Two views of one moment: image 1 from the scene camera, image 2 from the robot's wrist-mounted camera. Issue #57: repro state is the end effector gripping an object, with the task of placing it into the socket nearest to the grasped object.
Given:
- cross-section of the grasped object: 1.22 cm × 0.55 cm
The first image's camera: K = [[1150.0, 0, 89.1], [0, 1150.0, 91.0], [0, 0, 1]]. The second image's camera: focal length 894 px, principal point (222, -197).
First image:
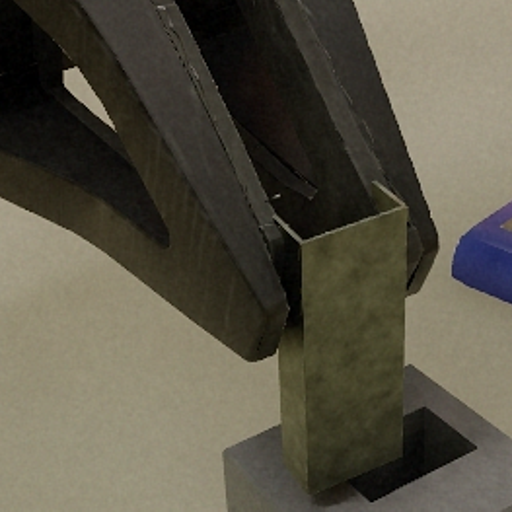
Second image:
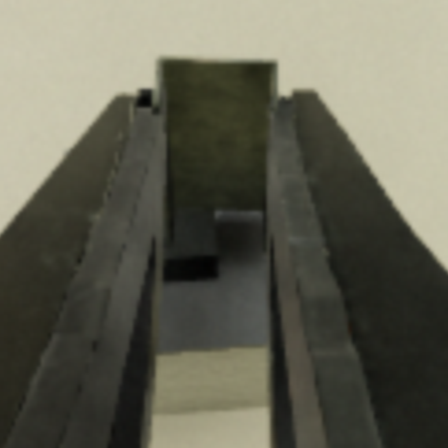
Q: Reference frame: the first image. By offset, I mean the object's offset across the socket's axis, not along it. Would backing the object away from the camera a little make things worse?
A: No
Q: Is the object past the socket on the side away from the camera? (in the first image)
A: No
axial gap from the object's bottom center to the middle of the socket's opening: 3.2 mm
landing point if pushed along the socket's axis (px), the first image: (343, 482)
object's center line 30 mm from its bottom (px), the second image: (216, 102)
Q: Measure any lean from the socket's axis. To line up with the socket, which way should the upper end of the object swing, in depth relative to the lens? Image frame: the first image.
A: Away from the lens
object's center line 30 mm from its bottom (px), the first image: (339, 244)
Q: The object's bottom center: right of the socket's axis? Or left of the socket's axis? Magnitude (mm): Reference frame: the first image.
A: left, 6.3 mm
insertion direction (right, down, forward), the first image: [0.11, 0.91, 0.40]
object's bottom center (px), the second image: (218, 228)
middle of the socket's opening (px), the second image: (154, 244)
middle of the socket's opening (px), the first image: (399, 452)
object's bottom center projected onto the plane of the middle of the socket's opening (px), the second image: (219, 237)
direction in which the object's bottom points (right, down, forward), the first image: [0.11, 0.88, 0.47]
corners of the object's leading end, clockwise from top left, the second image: (171, 204), (267, 208), (267, 253), (167, 249)
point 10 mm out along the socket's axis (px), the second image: (146, 216)
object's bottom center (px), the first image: (342, 460)
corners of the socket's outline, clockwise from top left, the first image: (320, 456), (424, 405), (479, 448), (370, 503)
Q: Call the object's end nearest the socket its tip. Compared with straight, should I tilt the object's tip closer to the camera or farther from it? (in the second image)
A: Farther from the camera.
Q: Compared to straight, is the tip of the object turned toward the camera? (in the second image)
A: Yes
